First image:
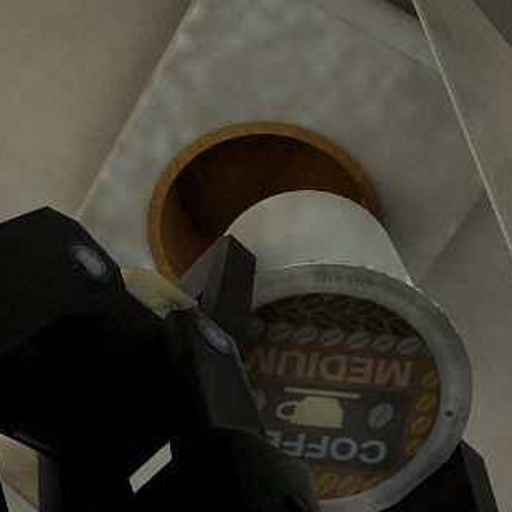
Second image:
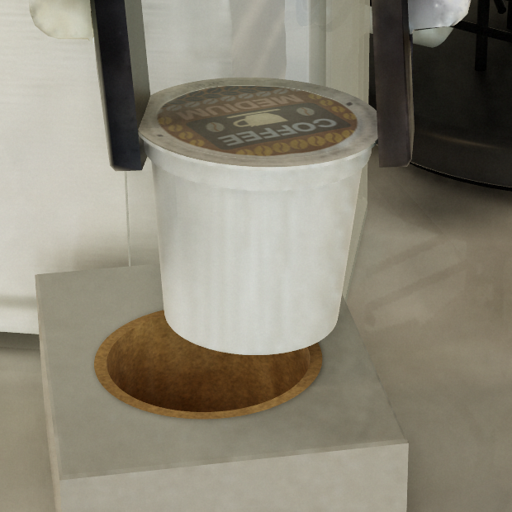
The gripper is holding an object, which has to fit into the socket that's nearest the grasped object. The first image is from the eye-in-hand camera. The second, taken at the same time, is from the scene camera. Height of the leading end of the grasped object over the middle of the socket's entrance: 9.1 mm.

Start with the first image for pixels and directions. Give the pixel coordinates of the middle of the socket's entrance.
(265, 231)
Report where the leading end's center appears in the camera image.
(305, 272)
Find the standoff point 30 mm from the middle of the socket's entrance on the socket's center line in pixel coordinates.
(259, 304)
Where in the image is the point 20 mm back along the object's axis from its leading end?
(310, 323)
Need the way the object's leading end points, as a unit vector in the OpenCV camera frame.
[-0.10, -0.41, 0.91]
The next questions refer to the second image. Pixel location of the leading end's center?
(251, 316)
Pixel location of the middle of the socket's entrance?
(208, 358)
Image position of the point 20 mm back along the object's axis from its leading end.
(254, 230)
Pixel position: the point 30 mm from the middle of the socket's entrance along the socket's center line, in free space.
(205, 231)
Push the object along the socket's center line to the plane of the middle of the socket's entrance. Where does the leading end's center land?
(251, 353)
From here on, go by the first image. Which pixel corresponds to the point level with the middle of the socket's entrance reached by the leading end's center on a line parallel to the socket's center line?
(305, 251)
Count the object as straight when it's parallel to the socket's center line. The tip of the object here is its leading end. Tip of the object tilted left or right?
Left
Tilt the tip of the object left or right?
Right
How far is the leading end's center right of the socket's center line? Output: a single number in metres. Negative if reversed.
0.008
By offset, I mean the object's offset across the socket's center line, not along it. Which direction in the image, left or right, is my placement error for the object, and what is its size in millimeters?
Right, 8 mm
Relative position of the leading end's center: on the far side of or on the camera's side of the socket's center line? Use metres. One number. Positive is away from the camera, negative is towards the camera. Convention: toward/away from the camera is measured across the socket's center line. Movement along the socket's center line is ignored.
0.004
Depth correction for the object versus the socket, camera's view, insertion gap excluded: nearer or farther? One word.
nearer
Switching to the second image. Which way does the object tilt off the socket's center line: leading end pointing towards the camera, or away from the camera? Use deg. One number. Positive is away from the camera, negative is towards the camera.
-2
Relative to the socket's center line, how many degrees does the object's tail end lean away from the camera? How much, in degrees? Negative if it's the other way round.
2
